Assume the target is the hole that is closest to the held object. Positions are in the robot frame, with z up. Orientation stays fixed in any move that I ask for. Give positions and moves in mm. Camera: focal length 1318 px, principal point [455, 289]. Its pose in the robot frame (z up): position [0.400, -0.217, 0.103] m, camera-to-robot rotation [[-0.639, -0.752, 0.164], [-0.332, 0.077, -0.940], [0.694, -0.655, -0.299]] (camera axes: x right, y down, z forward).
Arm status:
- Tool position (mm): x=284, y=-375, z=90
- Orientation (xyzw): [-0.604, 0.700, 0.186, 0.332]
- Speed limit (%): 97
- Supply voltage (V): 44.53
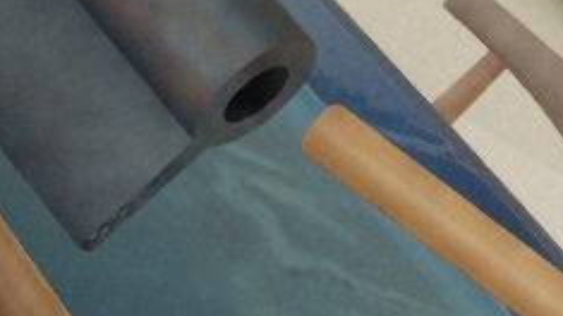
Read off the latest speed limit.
97%
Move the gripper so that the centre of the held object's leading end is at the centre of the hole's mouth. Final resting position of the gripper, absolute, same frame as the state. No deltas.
x=292, y=-373, z=87
